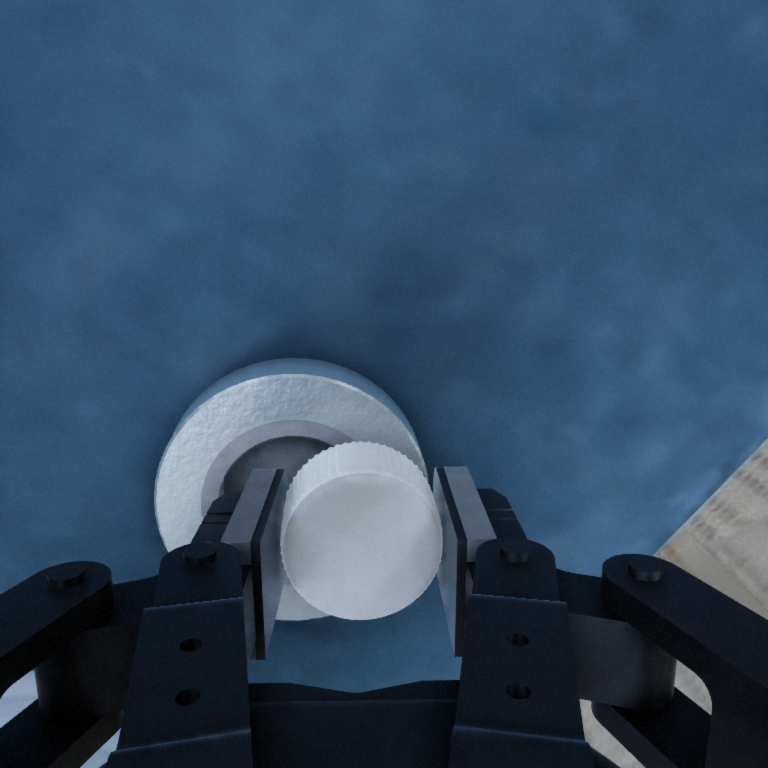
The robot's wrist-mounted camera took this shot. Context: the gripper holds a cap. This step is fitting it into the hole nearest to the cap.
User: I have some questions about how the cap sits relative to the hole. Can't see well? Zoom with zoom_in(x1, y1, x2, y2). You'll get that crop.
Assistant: zoom_in(110, 220, 530, 640)
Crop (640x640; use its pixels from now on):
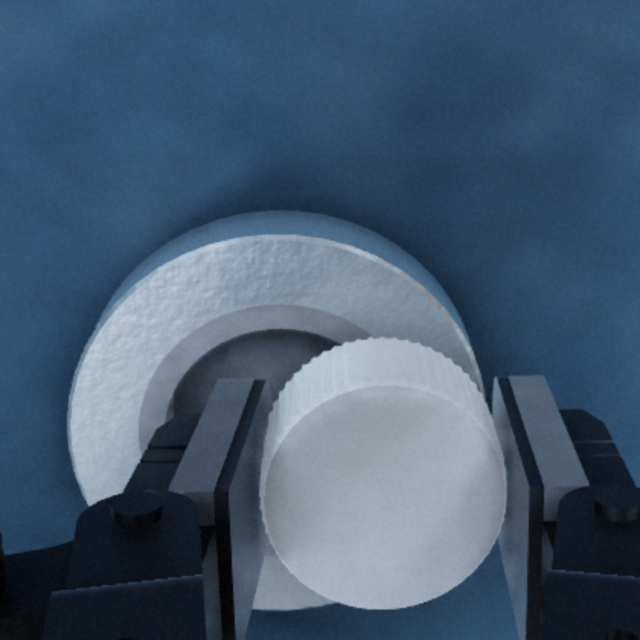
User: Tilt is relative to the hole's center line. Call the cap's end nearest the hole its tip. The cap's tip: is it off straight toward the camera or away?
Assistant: Away, by 6°.
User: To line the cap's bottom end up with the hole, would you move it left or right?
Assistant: left
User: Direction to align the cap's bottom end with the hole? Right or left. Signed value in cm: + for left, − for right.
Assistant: +1.5
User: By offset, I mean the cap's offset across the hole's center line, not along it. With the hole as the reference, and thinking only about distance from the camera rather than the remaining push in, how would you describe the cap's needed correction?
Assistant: Further from the camera
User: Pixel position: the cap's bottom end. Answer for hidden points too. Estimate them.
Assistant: (379, 446)
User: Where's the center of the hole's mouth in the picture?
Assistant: (280, 435)
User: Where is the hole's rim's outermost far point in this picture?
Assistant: (283, 534)
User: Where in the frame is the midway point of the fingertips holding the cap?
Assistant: (383, 460)
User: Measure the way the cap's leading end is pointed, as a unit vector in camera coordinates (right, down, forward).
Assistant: [-0.07, -0.21, 0.97]
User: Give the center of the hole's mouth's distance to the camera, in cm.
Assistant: 17.8 cm
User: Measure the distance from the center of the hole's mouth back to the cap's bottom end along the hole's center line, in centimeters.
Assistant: 1.8 cm
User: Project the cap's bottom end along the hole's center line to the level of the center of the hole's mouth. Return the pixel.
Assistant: (373, 391)
